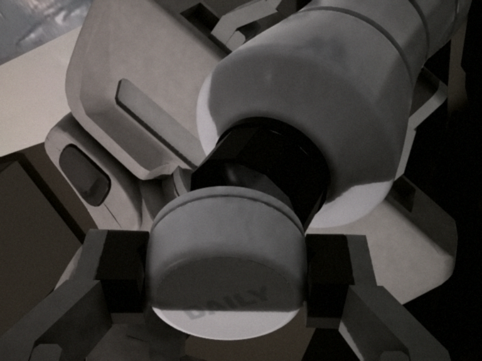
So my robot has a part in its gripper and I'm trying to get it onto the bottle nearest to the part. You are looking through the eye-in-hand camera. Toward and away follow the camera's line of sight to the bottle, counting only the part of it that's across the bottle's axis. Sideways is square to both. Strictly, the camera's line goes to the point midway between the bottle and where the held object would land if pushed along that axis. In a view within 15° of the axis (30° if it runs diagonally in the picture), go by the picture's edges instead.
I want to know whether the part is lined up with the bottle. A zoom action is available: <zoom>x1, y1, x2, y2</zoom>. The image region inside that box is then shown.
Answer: <zoom>140, 80, 390, 330</zoom>
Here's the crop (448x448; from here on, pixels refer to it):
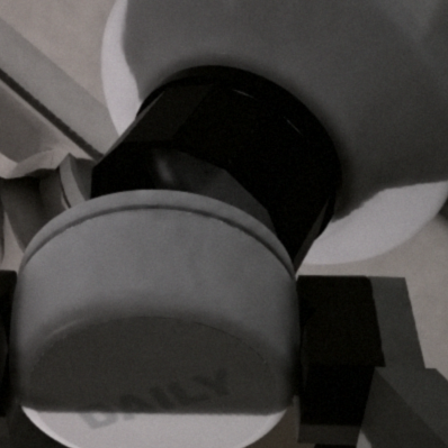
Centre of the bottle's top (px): (186, 232)
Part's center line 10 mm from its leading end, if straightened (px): (124, 335)
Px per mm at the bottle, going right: 6.6
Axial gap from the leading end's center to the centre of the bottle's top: 10.0 mm
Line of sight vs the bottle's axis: 50°
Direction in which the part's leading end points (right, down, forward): [0.01, -0.68, 0.74]
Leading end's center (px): (157, 287)

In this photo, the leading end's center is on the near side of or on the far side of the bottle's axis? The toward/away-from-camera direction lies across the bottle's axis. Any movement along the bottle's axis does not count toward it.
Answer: Far side

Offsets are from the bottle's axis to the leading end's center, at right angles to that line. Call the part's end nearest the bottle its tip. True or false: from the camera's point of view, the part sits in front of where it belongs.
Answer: False
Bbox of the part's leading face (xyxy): [18, 187, 295, 370]
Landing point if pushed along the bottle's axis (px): (187, 244)

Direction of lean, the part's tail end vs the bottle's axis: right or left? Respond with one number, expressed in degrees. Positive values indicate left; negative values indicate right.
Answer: -24
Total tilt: 26°
